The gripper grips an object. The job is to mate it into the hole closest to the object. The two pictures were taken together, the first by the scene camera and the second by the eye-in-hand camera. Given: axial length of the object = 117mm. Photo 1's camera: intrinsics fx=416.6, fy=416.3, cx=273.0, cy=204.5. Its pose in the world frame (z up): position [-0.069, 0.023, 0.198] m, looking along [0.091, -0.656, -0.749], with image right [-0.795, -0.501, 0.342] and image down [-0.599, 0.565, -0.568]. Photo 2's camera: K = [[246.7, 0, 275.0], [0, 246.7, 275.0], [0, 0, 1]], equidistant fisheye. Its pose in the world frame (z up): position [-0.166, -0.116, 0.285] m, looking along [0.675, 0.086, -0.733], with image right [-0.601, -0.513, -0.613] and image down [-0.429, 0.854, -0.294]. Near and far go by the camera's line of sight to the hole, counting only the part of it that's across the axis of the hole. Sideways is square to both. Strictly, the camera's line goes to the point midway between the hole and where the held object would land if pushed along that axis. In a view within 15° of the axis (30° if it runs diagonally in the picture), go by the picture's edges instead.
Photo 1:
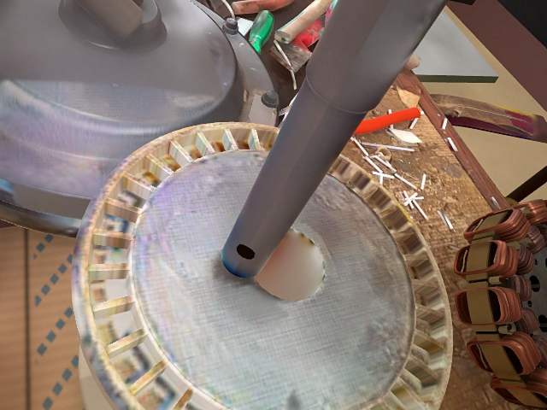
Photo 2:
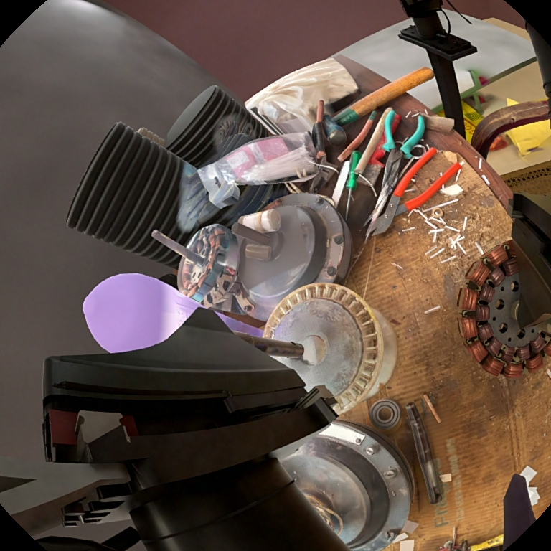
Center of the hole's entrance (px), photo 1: (287, 261)
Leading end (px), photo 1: (242, 258)
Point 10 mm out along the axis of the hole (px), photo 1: (298, 246)
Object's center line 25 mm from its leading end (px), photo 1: (268, 213)
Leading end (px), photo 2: (298, 350)
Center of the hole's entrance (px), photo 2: (312, 349)
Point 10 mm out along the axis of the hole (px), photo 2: (306, 349)
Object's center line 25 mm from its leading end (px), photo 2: (282, 348)
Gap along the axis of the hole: 0.2 mm
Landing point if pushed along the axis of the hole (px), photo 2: (298, 350)
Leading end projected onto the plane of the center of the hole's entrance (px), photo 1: (242, 258)
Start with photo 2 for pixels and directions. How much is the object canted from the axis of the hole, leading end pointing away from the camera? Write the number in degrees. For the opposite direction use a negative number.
-1
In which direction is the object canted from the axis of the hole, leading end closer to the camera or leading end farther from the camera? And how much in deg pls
1° closer
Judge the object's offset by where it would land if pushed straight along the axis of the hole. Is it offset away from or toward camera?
Away
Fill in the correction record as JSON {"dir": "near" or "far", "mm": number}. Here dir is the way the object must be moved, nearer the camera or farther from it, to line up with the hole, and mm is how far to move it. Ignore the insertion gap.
{"dir": "near", "mm": 15.1}
